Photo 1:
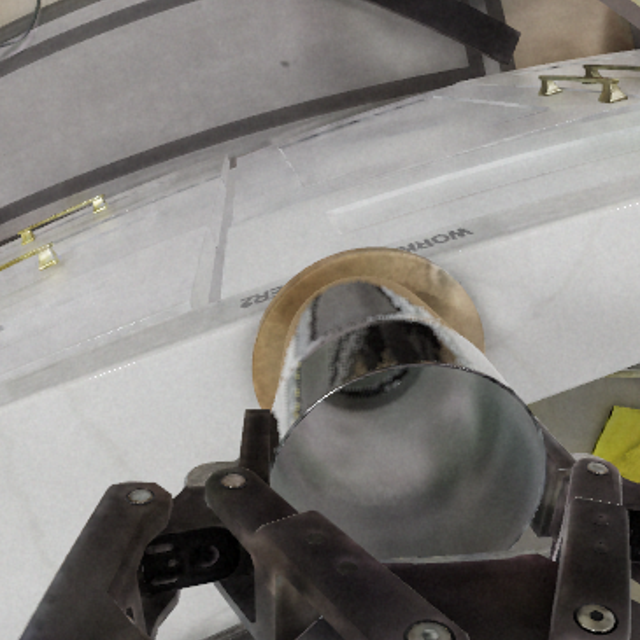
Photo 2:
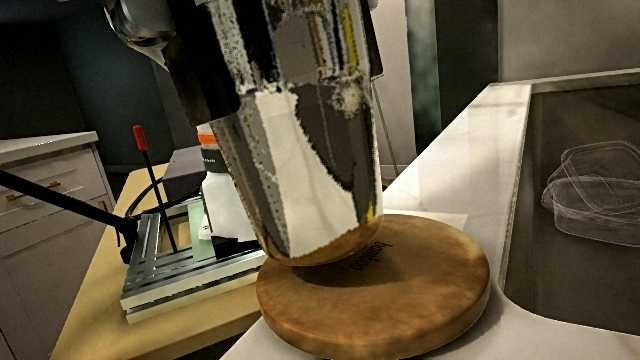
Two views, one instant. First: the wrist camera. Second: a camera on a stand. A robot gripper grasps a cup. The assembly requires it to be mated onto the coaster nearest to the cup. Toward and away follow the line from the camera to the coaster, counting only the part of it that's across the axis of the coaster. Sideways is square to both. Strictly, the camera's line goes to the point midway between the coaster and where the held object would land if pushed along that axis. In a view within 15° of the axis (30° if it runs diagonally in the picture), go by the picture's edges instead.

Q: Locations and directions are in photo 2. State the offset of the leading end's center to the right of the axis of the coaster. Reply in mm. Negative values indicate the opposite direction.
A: -16.7
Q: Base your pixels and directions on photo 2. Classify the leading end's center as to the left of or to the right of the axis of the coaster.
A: left
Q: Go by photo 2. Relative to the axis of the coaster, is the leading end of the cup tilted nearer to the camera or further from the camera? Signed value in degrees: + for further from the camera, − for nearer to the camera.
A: -1.1
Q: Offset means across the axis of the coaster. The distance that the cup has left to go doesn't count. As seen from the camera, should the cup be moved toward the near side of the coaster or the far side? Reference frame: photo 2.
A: near
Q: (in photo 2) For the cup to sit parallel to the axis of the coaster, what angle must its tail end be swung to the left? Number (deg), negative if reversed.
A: -5.1
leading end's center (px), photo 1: (358, 342)
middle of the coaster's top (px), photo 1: (373, 369)
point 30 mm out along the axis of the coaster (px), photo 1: (389, 407)
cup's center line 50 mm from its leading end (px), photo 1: (380, 400)
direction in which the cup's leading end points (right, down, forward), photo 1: [-0.01, -0.41, 0.91]
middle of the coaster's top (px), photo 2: (366, 258)
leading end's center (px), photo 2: (325, 239)
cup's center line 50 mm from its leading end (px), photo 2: (295, 132)
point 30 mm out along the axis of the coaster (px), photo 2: (357, 194)
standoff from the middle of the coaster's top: 8.3 mm
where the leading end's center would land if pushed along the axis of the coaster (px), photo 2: (327, 256)
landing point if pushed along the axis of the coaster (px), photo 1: (355, 333)
